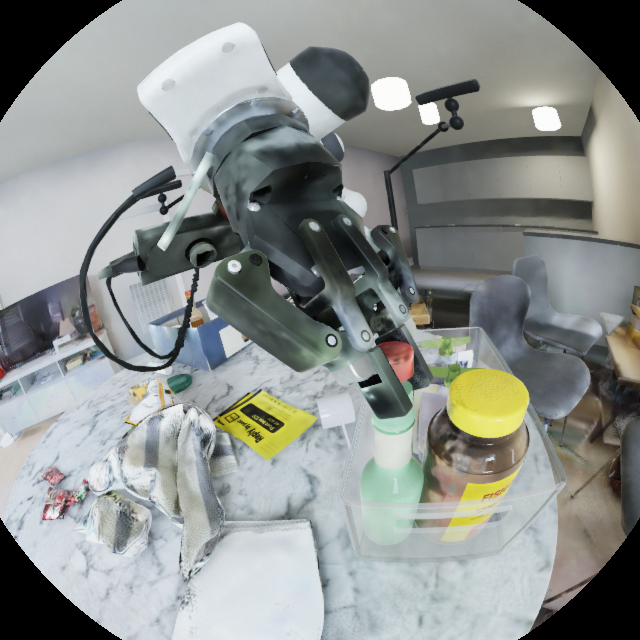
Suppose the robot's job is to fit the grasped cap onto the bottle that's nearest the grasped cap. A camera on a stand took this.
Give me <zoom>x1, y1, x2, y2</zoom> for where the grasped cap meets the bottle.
<zoom>340, 330, 440, 430</zoom>
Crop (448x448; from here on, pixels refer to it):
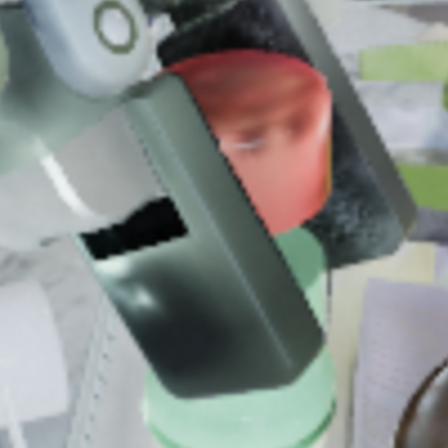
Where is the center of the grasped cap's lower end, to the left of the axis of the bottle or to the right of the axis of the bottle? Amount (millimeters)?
0.0 mm
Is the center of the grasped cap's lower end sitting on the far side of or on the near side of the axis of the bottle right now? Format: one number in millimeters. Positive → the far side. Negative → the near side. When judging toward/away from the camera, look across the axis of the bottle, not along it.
0.2
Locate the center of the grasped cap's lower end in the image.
[236, 188]
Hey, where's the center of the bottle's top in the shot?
[238, 259]
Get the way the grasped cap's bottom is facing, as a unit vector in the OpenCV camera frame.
[0.19, 0.94, 0.29]
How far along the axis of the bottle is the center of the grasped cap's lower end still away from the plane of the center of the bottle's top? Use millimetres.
10.4 mm
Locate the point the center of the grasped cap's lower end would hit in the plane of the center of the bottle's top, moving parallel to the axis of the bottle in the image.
[238, 258]
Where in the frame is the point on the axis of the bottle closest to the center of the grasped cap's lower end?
[236, 189]
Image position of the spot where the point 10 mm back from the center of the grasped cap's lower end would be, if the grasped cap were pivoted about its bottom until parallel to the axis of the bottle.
[233, 115]
